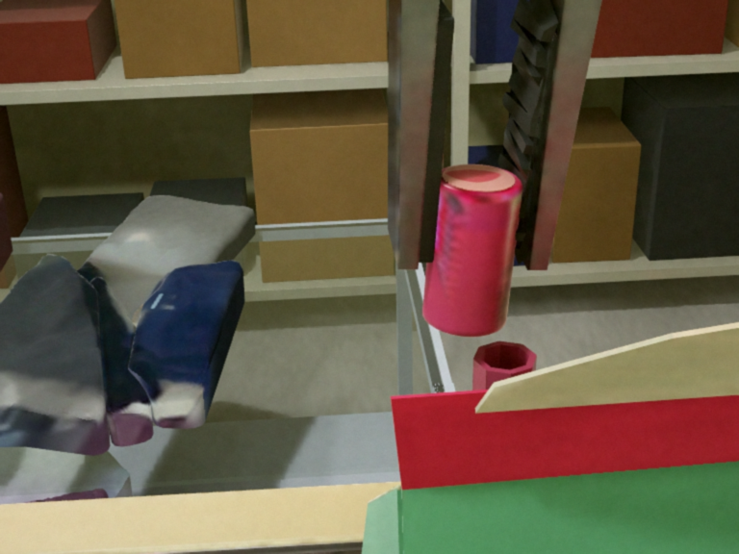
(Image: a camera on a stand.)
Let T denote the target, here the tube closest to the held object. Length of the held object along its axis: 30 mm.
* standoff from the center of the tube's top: 7.7 mm
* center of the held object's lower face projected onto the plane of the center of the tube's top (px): (463, 350)
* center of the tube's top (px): (504, 357)
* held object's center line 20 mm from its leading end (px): (473, 226)
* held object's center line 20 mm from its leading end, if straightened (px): (465, 227)

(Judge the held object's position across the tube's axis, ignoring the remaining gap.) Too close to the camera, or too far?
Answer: Too far.

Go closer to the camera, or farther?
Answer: Closer.

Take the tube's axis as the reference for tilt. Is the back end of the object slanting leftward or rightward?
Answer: It slants rightward.

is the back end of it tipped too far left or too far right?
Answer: right
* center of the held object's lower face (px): (464, 317)

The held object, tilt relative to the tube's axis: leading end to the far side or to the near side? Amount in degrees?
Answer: 1° to the near side
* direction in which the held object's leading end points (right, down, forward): [-0.05, 0.89, 0.44]
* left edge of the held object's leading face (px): (422, 313)

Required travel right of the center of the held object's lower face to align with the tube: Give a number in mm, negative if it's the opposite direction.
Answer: 8.4

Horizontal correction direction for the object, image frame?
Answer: right
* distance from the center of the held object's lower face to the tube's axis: 8.7 mm
